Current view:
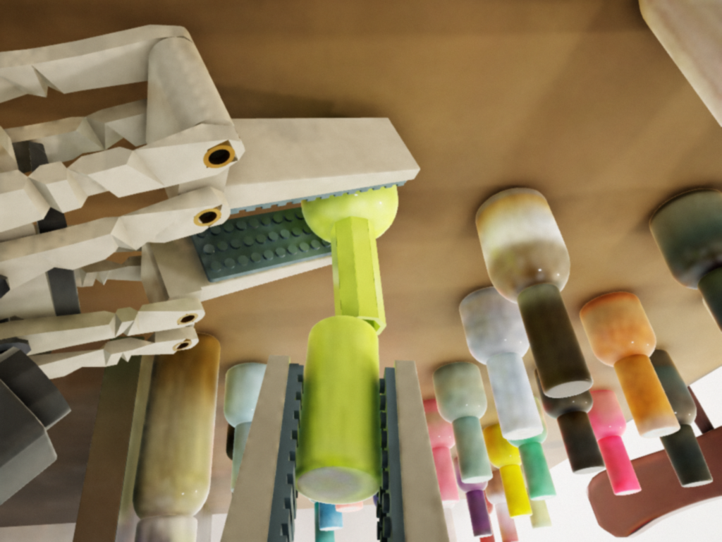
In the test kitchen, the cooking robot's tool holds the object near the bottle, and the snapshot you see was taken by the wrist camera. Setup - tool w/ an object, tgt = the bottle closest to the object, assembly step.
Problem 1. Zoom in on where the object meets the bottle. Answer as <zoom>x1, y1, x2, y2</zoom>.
<zoom>180, 182, 540, 542</zoom>
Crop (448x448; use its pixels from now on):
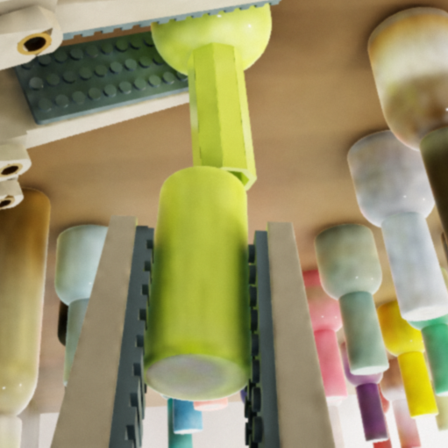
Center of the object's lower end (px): (203, 193)
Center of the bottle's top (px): (225, 182)
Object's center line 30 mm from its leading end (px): (197, 337)
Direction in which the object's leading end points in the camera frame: [0.01, -0.67, 0.74]
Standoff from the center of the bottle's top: 6 mm
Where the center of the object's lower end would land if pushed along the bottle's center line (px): (201, 167)
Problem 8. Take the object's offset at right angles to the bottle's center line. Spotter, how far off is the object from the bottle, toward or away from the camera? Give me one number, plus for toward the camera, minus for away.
+7 mm
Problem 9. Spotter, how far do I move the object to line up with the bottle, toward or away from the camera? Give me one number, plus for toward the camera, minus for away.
-7 mm
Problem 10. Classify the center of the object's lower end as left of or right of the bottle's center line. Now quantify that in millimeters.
Left, 5 mm
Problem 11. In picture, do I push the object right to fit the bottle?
Yes
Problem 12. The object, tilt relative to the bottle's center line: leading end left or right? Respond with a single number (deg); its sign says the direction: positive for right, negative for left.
4.8
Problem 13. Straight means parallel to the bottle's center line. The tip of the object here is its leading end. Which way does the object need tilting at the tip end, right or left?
Left
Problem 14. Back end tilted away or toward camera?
toward
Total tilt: 14.3°
